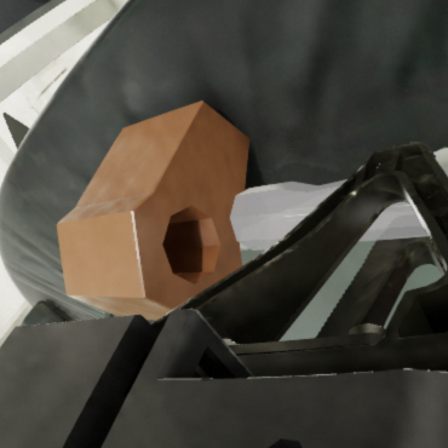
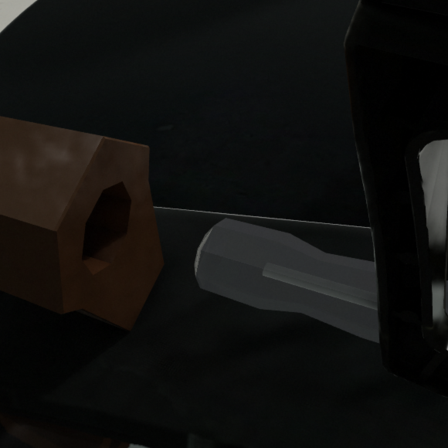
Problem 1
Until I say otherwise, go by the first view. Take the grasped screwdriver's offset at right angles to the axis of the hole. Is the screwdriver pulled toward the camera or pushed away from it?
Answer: pulled
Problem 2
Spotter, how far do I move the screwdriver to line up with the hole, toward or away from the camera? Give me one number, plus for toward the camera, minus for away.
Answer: -0.8 mm
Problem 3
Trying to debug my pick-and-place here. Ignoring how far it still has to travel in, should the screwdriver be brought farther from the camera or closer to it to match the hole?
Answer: Farther
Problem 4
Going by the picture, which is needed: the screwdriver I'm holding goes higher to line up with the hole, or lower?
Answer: lower
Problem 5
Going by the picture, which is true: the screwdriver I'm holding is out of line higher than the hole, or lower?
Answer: higher
